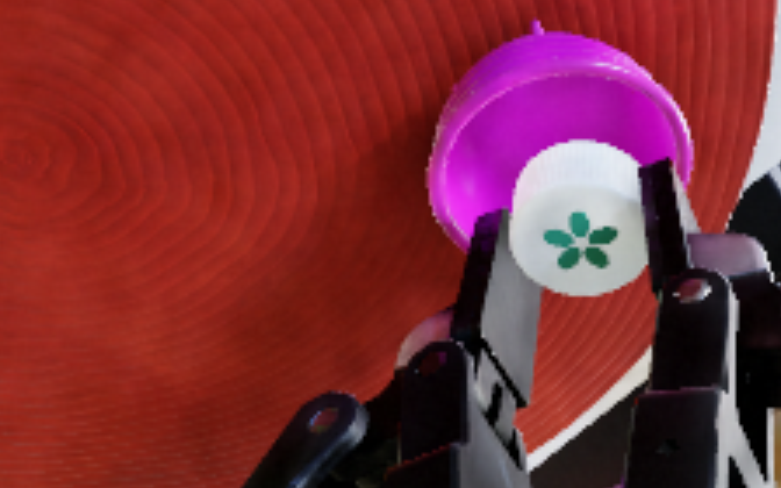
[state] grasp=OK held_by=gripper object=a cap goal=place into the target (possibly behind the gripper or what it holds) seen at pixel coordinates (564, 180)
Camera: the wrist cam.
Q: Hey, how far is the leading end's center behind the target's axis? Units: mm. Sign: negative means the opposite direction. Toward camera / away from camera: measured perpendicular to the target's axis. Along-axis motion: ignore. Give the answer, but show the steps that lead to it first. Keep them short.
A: Leading end at (583, 197), target at (564, 180)
Gap along the axis ≈ 5.7 mm
Pushed straight in, it lands at (578, 182)
Its miss has a component of 5.2 px away from the viewer
Scale that way ≈ 3.52 px/mm
Offset = 5.2 / 3.52 = 1.5 mm
Answer: +1.5
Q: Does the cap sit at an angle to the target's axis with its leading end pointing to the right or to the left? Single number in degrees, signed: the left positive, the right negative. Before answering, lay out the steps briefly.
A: Leading end at (583, 197)
10 mm back along its center line: (582, 225)
If it were straight, that would be at (592, 226)
The difference has a component of 9.5 px to the left
At about 4.82 px/mm, that's 9.5 / 4.82 = 2.0 mm
Its tail end leans asin(2.0 / 10) = 12° that way, so its leading end points to the right
Answer: -12
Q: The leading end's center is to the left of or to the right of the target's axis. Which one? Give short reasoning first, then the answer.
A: Leading end at (583, 197), target at (564, 180)
Gap along the axis ≈ 5.7 mm
Pushed straight in, it lands at (578, 182)
Its miss has a component of 12.3 px to the right
Scale that way ≈ 4.49 px/mm
Offset = 12.3 / 4.49 = 2.7 mm
Answer: right
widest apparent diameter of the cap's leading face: 136 px
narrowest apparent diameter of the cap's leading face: 112 px
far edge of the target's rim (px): (591, 263)
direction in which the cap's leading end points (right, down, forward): [0.03, -0.53, 0.84]
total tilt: 13 degrees
